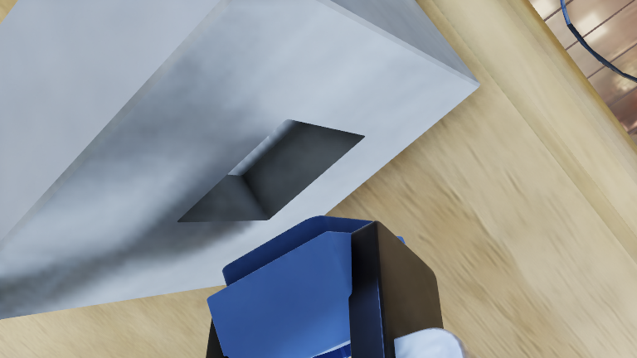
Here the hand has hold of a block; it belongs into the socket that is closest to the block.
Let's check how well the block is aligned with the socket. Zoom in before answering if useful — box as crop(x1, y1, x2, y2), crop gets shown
crop(130, 28, 460, 358)
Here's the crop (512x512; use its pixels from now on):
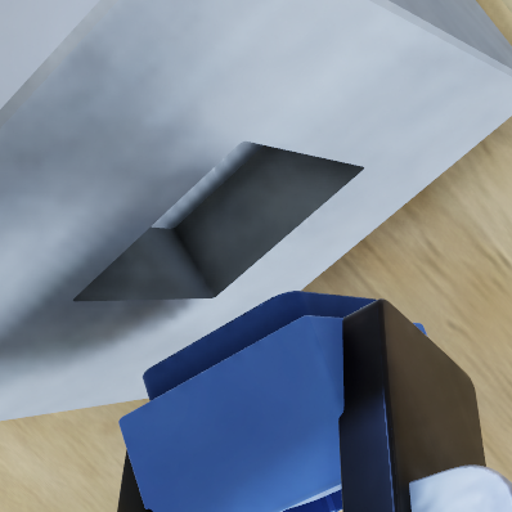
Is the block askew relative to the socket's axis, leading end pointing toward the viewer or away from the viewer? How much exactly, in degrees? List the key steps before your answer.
If it were straight, the block would be seen about 75° from end-on
It's seen about 76° from end-on
Its tail end leans 76 - 75 = 1° away from the viewer, so its leading end points toward the viewer
Final answer: toward, 1°
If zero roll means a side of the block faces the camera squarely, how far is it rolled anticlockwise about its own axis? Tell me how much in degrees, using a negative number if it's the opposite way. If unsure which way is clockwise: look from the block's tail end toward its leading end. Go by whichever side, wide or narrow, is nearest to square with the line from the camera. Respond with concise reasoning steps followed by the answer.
Across its leading end, its midline runs from [193, 375] to [341, 293]
Square to the camera, that would run from [172, 370] to [354, 302]
So it's rolled about 31° anticlockwise
Final answer: 31
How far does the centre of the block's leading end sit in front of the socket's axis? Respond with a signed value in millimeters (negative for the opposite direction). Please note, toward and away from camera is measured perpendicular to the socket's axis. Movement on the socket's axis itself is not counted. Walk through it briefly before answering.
Leading end at [264, 336], socket at [226, 230]
Gap along the axis ≈ 14.6 mm
Pushed straight in, it lands at [212, 250]
Its miss has a component of 10.0 px away from the viewer
Scale that way ≈ 2.6 px/mm
Offset = 10.0 / 2.6 = 3.8 mm
Final answer: -3.8
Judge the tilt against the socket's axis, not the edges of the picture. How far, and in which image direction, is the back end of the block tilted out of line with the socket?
10° to the left
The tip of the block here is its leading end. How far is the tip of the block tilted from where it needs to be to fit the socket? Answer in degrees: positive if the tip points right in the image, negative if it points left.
+10°
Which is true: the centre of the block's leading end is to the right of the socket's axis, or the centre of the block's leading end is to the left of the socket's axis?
left
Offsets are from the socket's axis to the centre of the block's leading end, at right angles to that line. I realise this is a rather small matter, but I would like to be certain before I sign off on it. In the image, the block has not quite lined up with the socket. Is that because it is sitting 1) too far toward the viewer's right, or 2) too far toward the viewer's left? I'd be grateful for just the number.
2
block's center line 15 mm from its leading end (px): [302, 440]
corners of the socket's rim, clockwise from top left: [70, 301], [242, 140], [366, 167], [214, 298]
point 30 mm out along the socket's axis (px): [340, 417]
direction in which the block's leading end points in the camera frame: [-0.35, -0.88, 0.33]
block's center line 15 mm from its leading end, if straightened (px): [320, 431]
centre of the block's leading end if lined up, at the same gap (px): [279, 318]
